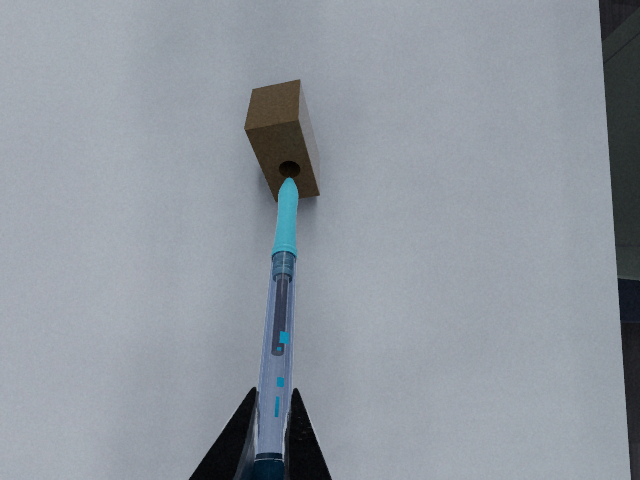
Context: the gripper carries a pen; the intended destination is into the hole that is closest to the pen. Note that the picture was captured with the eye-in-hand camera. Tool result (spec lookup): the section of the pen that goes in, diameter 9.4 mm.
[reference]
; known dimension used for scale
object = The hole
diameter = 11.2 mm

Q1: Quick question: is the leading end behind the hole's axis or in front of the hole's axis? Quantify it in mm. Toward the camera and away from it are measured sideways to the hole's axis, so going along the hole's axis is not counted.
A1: 1.9 mm in front

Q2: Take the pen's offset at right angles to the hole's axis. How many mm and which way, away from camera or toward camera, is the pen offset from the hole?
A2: 1.9 mm toward the camera.

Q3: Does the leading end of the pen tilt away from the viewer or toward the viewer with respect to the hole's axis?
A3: away

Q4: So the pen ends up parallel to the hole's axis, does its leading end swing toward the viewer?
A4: yes
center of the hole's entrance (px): (289, 169)
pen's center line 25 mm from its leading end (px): (287, 208)
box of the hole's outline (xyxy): [278, 160, 300, 177]
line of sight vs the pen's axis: 37 degrees
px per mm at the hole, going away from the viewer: 1.5
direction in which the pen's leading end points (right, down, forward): [-0.02, -0.73, 0.68]
